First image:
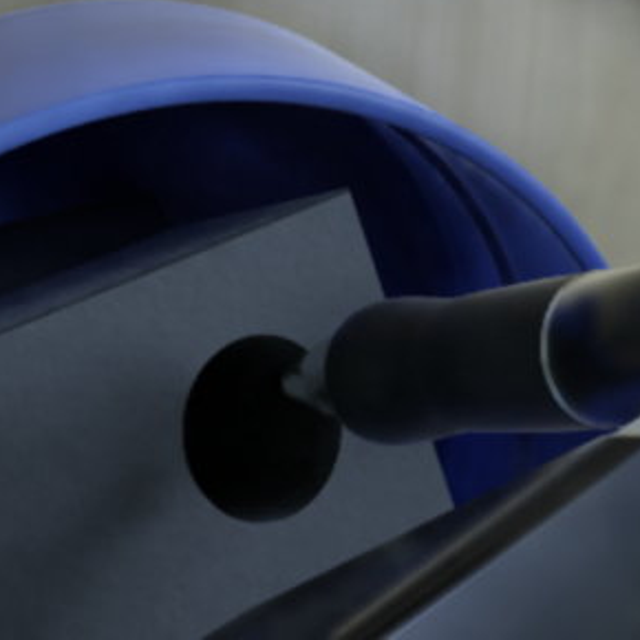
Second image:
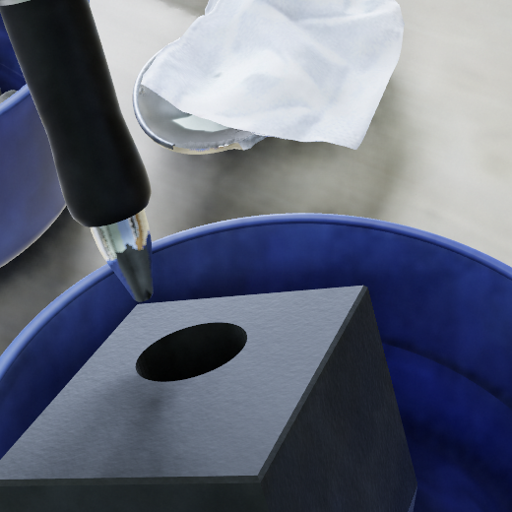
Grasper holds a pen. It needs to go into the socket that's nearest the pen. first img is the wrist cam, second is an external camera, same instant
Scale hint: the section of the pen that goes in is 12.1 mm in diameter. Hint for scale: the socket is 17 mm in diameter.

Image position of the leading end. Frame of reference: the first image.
[294, 382]
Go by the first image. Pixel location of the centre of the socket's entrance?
[263, 427]
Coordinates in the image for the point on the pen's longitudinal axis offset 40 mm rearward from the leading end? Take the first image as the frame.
[553, 354]
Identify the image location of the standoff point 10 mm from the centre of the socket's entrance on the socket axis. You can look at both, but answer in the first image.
[319, 423]
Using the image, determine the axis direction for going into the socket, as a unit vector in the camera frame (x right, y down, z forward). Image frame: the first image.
[-0.61, 0.25, 0.75]
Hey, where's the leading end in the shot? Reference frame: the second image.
[144, 297]
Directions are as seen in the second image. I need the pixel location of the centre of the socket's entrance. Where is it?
[191, 350]
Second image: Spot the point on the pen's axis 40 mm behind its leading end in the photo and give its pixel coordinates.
[54, 35]
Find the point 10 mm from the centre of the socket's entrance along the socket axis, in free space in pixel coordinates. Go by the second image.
[172, 290]
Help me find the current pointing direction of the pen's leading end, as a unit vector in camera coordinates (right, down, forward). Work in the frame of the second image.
[0.27, 0.90, 0.35]
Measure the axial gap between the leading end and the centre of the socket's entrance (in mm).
9.8 mm
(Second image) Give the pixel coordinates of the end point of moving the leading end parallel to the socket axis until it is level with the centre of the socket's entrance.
[163, 356]
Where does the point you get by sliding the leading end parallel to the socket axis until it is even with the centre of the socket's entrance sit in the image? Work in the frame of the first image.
[240, 388]
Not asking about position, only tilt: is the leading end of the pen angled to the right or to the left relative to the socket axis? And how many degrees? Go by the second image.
right, 0.8°
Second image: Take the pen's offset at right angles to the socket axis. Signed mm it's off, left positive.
4.2 mm
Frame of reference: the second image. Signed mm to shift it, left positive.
-4.2 mm
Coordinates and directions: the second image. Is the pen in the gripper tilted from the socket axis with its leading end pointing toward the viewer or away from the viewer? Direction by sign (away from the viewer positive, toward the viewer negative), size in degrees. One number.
0.8
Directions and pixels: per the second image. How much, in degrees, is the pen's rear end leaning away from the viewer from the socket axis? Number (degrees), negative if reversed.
-0.8
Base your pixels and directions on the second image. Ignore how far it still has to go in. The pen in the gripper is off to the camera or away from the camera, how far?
Away from the camera, 1.4 mm.
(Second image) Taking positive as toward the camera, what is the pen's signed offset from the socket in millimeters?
-1.4 mm
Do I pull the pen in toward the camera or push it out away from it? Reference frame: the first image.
Push it out away from the camera, 2.3 mm.
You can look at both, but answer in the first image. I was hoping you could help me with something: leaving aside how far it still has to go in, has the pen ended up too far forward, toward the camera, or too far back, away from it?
forward
